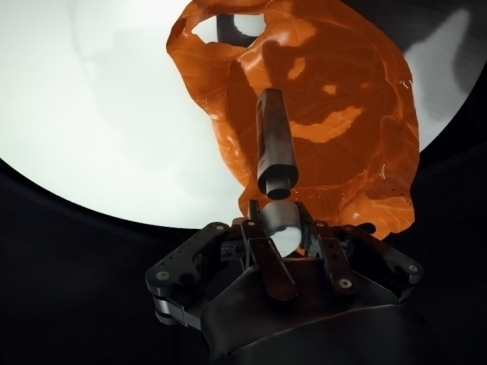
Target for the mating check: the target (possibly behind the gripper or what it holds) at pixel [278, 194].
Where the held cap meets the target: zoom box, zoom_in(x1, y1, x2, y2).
zoom_in(220, 140, 330, 250)
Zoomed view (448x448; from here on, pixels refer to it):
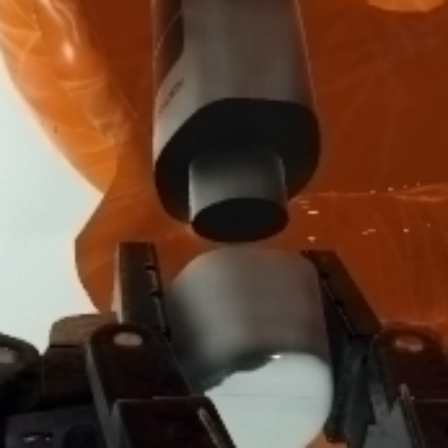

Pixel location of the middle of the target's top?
(240, 222)

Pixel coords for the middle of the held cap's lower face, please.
(231, 327)

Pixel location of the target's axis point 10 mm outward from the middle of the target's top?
(243, 271)

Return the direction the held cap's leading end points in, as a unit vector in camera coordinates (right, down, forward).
[0.02, -0.70, 0.71]

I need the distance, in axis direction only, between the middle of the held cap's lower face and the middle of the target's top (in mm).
17 mm

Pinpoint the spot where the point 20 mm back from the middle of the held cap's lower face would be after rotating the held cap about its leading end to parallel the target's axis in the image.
(236, 431)

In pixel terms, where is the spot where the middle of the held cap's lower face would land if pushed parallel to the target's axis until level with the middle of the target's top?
(227, 243)

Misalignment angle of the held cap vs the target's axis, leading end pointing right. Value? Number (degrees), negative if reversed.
-2

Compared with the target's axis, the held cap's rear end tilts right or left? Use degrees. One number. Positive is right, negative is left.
2

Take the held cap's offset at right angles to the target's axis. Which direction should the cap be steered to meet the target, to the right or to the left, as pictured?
It should be steered to the right.

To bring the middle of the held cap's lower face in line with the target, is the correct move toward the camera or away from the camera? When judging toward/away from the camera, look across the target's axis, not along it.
toward

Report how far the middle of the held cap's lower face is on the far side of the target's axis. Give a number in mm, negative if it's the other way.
8

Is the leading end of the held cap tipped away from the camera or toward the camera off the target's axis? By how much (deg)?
away, 13 degrees
